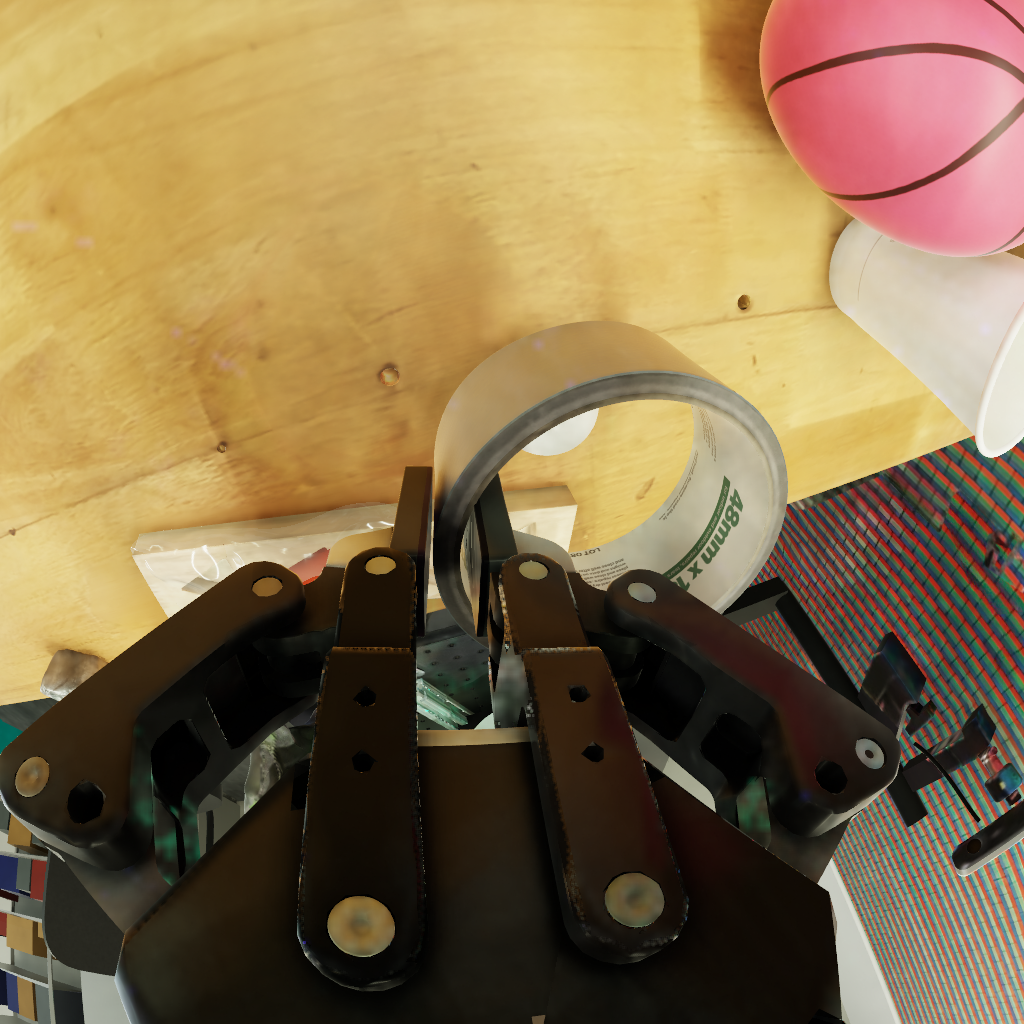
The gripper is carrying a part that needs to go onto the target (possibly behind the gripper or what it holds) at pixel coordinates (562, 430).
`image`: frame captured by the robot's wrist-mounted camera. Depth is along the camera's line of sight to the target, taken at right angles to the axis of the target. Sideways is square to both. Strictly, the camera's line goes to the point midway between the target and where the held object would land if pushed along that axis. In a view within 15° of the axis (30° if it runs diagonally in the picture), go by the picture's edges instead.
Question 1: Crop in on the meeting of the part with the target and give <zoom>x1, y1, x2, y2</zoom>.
<zoom>370, 260, 830, 720</zoom>
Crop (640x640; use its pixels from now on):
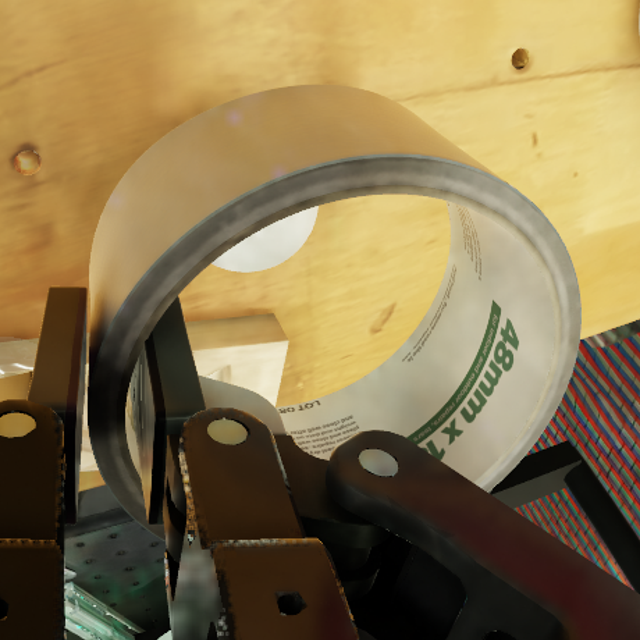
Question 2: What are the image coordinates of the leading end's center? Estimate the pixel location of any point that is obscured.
(292, 276)
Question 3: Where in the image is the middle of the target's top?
(267, 237)
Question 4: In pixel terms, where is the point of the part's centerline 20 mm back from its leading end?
(317, 323)
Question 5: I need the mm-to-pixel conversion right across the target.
3.9
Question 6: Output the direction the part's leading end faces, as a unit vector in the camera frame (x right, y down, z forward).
[-0.14, -0.56, 0.82]
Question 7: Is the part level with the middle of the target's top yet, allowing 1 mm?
no
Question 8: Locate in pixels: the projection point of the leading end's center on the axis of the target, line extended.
(295, 285)
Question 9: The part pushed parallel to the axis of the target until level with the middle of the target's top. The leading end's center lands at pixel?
(265, 229)
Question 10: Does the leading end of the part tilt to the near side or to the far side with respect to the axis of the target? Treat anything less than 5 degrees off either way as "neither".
far side
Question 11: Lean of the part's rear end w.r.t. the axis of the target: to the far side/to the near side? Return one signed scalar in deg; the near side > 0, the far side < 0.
9.8
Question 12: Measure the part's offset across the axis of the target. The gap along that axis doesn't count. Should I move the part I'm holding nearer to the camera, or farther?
I should move it farther.
